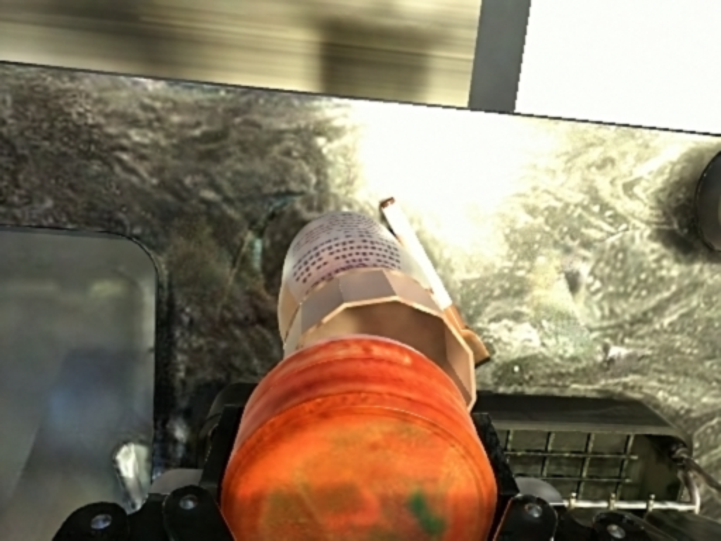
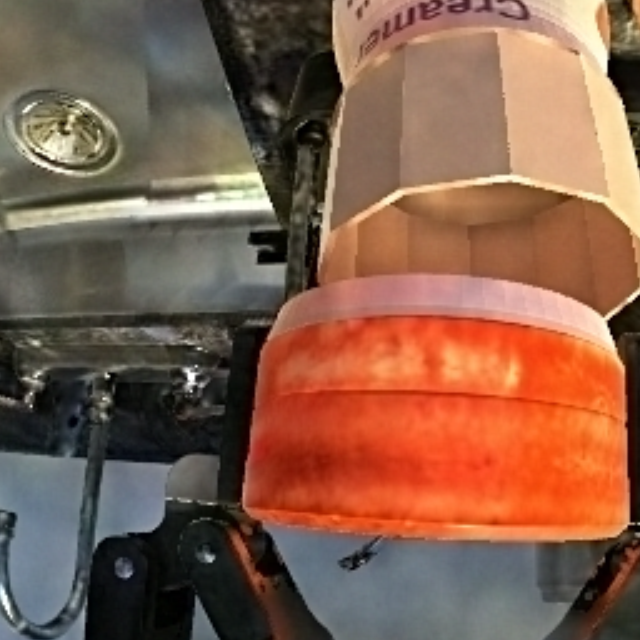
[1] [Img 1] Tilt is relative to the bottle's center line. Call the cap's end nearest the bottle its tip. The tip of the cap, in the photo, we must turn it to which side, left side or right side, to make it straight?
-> left
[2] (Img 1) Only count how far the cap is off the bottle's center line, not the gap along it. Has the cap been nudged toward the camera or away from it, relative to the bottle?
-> Away from it
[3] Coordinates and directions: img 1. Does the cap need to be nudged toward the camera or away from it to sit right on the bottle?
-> Toward it
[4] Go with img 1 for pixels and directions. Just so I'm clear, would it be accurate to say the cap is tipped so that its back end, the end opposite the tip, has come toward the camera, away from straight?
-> No
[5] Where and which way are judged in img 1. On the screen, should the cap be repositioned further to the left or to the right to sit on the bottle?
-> It should be repositioned further to the right.
